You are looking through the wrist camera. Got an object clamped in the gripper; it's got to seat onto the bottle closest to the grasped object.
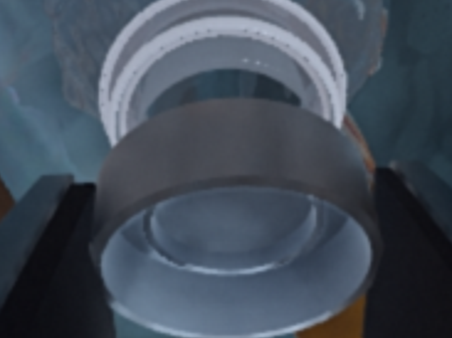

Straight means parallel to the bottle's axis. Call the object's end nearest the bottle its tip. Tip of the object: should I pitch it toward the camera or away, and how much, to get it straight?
Away, 14°

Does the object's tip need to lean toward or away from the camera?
It needs to lean away from the camera.

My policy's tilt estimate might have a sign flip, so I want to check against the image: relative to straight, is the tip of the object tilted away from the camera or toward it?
The tip is tilted toward the camera.
